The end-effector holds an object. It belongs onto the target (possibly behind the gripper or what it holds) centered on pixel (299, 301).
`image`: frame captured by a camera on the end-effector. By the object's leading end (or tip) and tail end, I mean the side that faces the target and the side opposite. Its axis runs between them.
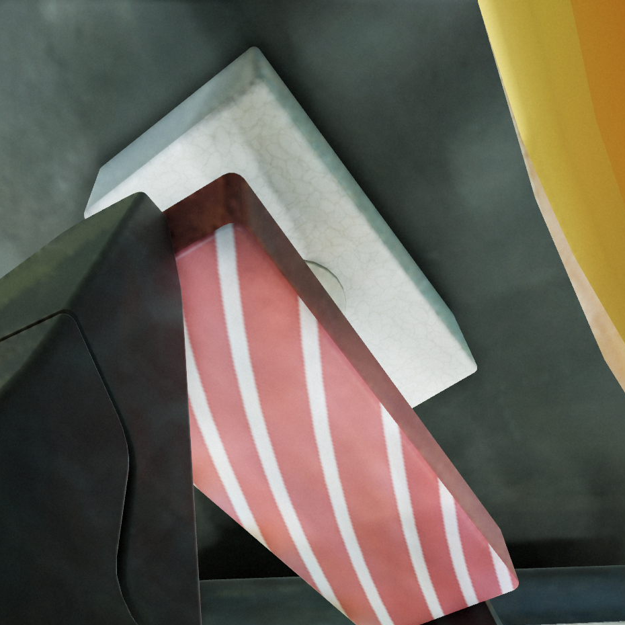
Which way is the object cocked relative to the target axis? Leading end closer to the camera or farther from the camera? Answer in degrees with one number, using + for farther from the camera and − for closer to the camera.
-5
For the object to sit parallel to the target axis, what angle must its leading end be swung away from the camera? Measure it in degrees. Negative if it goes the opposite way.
5
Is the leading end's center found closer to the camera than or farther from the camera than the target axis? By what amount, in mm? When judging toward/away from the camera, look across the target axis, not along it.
closer, 3.8 mm
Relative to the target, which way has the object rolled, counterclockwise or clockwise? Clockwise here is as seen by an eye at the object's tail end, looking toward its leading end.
clockwise
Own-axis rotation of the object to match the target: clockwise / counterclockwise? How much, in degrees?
counterclockwise, 5 deg
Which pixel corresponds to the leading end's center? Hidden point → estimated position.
(317, 430)
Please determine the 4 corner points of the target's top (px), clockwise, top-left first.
(76, 216), (260, 72), (482, 371), (327, 460)
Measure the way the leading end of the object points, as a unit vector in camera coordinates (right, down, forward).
[-0.09, -0.65, 0.76]
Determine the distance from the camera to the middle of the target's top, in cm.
13.1 cm
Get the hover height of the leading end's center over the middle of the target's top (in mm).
37.9 mm
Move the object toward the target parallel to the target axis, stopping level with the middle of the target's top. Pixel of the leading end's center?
(295, 284)
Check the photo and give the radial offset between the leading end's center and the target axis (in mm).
3.8 mm
